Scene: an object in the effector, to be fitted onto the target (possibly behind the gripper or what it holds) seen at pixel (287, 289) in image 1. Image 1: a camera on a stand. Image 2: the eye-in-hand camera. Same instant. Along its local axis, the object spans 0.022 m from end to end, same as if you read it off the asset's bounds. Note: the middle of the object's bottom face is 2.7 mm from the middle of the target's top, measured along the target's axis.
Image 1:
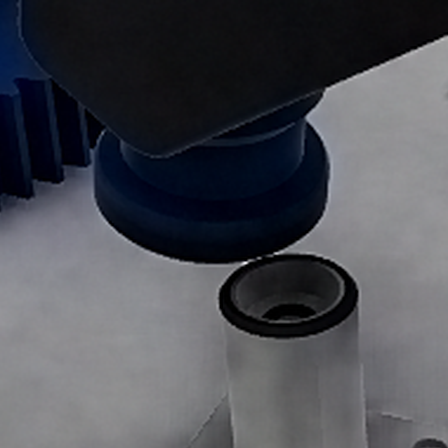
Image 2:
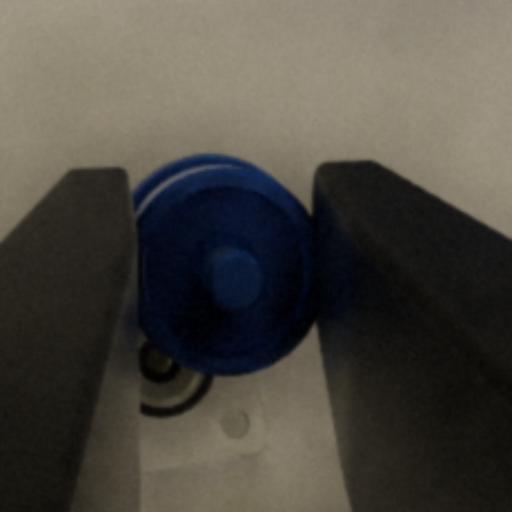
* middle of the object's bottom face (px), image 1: [210, 194]
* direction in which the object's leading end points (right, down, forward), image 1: [-0.01, 0.85, 0.52]
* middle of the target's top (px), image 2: [161, 359]
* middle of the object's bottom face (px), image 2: [207, 252]
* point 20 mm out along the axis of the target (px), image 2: [184, 356]
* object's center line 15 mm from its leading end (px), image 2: [226, 271]
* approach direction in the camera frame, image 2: [-0.05, 0.29, 0.96]
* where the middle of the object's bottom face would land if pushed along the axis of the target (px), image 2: [204, 254]
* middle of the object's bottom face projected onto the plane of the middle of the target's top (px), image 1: [213, 230]
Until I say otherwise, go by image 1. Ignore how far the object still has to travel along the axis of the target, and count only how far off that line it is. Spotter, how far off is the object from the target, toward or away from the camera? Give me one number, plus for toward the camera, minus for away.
-7.3 mm
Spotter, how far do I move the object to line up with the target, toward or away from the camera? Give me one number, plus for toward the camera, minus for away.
+7.3 mm
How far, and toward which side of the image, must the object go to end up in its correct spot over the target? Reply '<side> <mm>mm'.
right 4.2mm
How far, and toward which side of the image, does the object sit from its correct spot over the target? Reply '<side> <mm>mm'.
left 4.2mm
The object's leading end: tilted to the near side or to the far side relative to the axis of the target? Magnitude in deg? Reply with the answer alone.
6.0 degrees to the far side
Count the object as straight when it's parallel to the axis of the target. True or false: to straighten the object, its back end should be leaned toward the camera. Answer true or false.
false
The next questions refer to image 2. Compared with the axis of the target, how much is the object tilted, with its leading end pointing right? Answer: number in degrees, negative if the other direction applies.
1.0
